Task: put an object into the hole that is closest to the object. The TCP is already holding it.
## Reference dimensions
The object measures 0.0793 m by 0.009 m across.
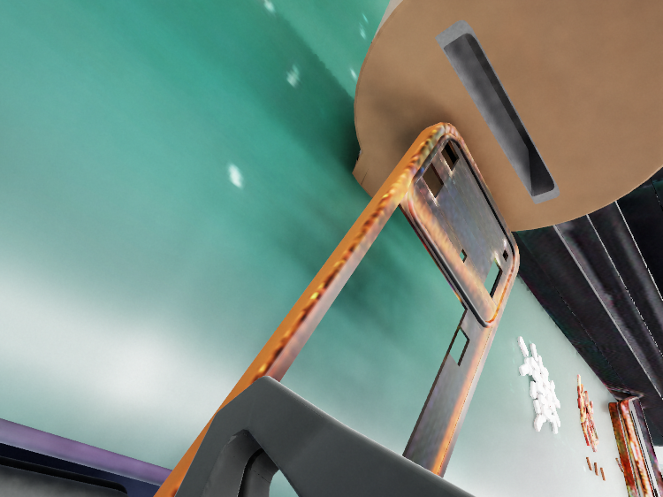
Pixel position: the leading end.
(481, 191)
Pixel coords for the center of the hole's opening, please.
(505, 125)
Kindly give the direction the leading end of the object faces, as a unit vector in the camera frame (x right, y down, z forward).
[0.52, -0.68, 0.52]
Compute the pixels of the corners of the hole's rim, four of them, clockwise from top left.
(443, 47), (470, 29), (557, 188), (532, 196)
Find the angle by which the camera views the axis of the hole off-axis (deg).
33 deg
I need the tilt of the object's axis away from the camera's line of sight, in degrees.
40 deg
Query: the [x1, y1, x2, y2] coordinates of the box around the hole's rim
[443, 29, 557, 196]
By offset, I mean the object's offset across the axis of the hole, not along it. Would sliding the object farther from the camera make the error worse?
Yes
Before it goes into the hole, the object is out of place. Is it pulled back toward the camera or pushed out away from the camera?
Pushed out
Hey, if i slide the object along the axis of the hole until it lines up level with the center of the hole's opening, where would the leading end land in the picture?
(482, 176)
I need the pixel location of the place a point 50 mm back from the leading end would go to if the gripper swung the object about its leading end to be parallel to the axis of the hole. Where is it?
(478, 283)
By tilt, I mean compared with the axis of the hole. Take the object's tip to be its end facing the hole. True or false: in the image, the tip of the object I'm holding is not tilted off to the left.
True
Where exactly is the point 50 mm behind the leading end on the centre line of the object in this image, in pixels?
(440, 273)
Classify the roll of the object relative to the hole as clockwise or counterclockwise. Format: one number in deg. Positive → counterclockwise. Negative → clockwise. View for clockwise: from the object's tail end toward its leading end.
-1
